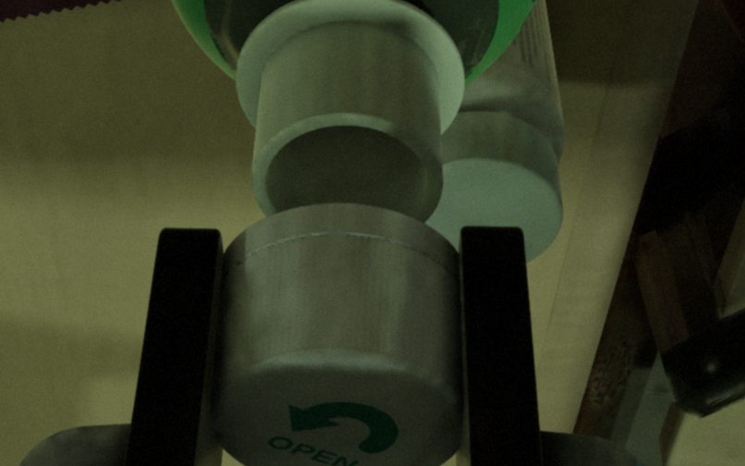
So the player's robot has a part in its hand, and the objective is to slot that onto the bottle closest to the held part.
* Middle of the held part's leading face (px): (342, 282)
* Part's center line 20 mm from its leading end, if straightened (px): (338, 417)
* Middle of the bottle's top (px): (346, 186)
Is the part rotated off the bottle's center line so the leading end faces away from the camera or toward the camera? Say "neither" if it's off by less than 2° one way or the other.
Toward
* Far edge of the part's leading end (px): (340, 352)
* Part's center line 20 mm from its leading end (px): (338, 424)
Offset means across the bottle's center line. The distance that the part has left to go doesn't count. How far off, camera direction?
1.7 mm too far from the camera.
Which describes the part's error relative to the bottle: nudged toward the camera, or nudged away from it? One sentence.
It's nudged away from the camera.
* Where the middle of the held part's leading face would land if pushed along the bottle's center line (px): (344, 195)
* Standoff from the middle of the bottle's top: 15.0 mm
